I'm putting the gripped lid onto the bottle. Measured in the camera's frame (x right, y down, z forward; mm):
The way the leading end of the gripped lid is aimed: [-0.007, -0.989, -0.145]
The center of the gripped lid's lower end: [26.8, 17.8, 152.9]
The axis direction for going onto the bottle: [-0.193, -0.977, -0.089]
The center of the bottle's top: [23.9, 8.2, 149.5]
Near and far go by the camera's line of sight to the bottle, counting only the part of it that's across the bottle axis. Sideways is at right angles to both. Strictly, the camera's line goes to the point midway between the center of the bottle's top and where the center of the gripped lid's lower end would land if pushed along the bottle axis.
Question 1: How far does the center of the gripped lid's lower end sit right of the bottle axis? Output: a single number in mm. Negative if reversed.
1
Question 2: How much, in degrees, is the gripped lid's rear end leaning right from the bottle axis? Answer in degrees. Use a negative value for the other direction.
-11
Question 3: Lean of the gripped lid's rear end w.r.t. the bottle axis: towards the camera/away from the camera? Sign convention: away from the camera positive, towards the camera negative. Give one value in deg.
2
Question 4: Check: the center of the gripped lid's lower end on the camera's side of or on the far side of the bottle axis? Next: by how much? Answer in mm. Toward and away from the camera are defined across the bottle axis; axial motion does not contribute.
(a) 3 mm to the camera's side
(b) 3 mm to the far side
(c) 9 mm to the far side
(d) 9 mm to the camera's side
b
